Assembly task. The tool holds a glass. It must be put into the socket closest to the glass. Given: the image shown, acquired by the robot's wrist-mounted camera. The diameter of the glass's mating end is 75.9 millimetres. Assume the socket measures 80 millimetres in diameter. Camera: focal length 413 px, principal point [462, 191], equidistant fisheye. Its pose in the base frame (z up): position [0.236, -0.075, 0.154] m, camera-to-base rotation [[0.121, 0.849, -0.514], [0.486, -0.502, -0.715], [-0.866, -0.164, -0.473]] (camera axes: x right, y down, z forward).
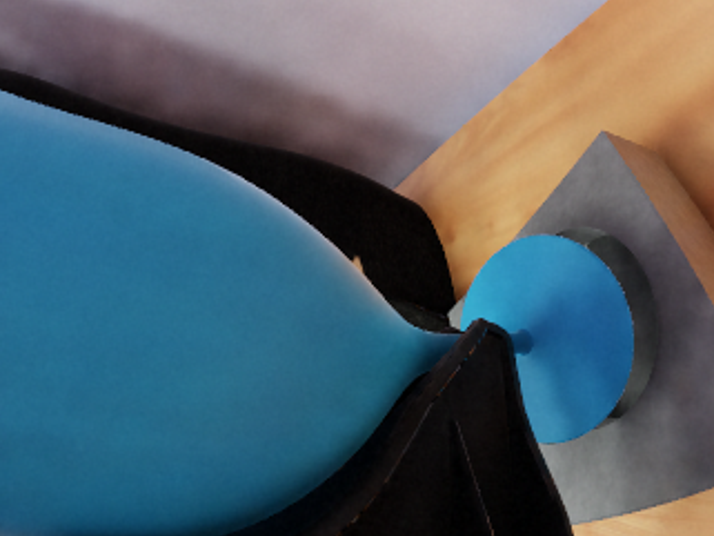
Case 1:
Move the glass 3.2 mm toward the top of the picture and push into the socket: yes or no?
No. Tilt the glass's back end 2° toward the top of the picture and 13° further from the camera, pivoting on its leading end. Then make that move, and guide it straight in.

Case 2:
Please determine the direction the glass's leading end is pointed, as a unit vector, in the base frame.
[-0.09, -0.21, -0.97]

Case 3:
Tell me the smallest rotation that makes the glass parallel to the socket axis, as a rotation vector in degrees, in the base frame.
[12, -5, 0]

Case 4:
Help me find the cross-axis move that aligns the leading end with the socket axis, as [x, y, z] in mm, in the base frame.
[-3.4, -0.6, 0.0]

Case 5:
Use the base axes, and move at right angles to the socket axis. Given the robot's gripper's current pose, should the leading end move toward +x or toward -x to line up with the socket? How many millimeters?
-x, 3.4 mm
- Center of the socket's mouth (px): [571, 329]
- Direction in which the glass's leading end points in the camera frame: [0.73, 0.19, 0.66]
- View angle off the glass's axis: 37°
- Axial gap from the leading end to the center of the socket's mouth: 19.1 mm
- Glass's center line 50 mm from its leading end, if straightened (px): [403, 343]
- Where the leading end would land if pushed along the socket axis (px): [574, 337]
